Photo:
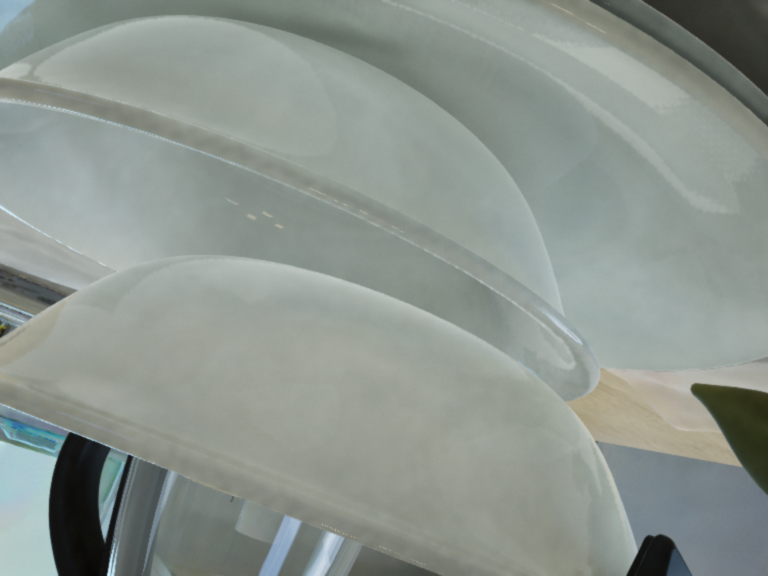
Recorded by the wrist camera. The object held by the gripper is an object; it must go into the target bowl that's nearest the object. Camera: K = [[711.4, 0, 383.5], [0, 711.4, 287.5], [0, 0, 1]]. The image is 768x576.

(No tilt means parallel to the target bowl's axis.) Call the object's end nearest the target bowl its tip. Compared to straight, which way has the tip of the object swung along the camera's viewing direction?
Away from the camera

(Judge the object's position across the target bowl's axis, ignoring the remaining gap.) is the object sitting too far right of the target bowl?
yes

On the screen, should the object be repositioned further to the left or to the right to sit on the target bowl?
It should be repositioned further to the left.

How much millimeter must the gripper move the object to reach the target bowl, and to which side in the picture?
24.0 mm to the left
